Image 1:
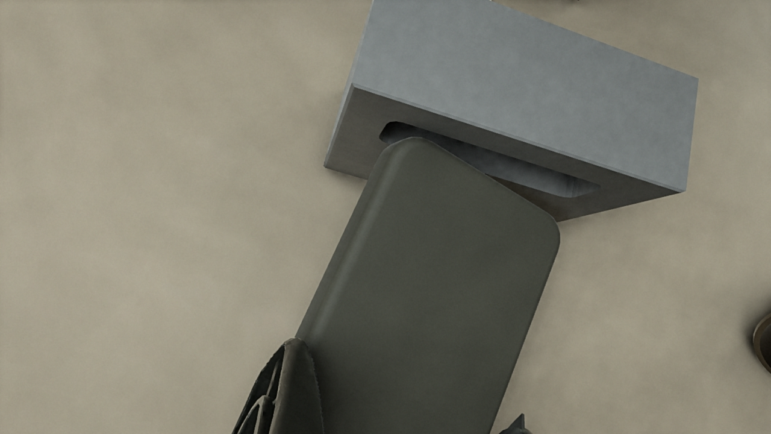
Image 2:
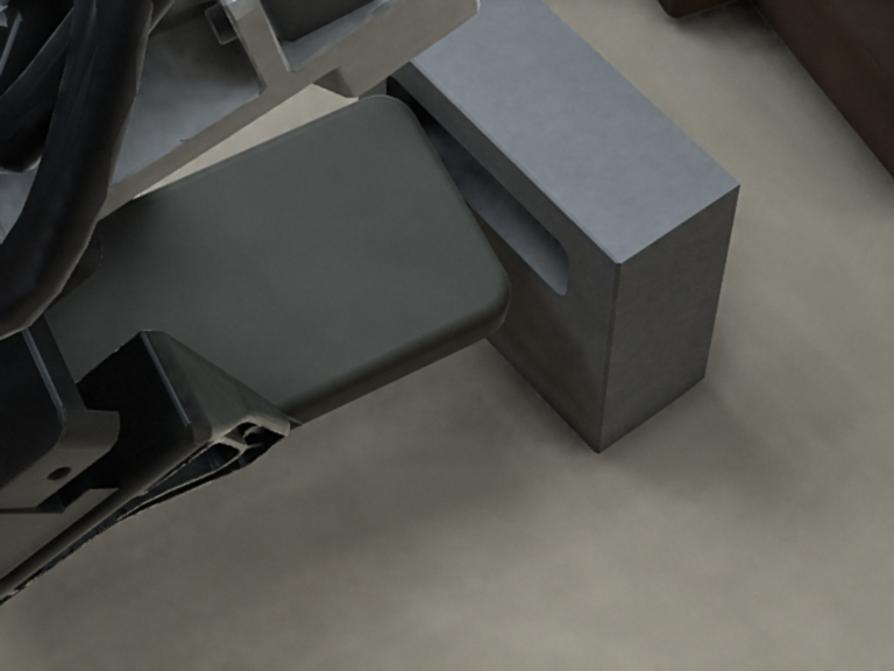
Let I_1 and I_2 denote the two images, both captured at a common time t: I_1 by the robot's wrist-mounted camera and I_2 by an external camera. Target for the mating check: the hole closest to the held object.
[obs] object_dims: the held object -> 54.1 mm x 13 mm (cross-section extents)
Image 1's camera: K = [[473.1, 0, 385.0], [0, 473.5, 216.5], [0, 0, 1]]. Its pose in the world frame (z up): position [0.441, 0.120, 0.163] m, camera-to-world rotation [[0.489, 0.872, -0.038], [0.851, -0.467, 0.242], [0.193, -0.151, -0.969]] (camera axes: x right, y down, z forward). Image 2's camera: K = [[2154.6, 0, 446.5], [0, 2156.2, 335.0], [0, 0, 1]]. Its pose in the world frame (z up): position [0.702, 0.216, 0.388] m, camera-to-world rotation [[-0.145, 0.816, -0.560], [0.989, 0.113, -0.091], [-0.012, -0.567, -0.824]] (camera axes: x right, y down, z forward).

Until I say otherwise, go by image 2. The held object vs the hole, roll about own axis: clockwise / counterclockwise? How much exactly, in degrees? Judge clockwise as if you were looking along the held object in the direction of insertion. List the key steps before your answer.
Across its leading end, its midline runs from x=404, y=106 to x=515, y=299
Matched to the hole, that would run from x=404, y=119 to x=516, y=287
So it's rolled about 11° clockwise
Answer: Clockwise, 11 degrees

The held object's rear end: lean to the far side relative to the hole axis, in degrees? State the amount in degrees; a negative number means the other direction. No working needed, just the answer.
8

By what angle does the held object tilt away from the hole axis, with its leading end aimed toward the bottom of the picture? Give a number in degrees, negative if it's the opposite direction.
7

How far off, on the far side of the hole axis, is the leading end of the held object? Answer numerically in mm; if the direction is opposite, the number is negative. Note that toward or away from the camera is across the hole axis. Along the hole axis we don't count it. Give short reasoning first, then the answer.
Image 2: leading end at x=459, y=201, hole at x=474, y=183
Image 1: leading end at x=482, y=179, hole at x=488, y=163
Let g be the gap along the axis, d the offset away from image 2's camera, and s the offset downward in image 2
s ≈ 1.3 mm
In image 2 it looks 4.4 mm out along the axis: 0.92 g + 0.39 d = 4.4
In image 1 it looks -0.8 mm across the axis (right is positive): -0.78 d + 0.62 s = -0.8
Solving: g = 3.9 mm, d = 2.1 mm
Answer: 2.1

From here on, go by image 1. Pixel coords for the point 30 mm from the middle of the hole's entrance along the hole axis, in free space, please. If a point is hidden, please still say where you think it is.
x=465, y=276

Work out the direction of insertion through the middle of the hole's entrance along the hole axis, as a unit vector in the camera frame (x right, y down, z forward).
[0.23, -0.95, 0.19]

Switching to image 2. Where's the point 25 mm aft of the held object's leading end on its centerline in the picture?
x=347, y=252

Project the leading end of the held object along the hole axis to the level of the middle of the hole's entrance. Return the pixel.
x=474, y=191

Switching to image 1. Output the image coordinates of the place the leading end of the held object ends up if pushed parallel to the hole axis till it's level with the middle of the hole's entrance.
x=485, y=165
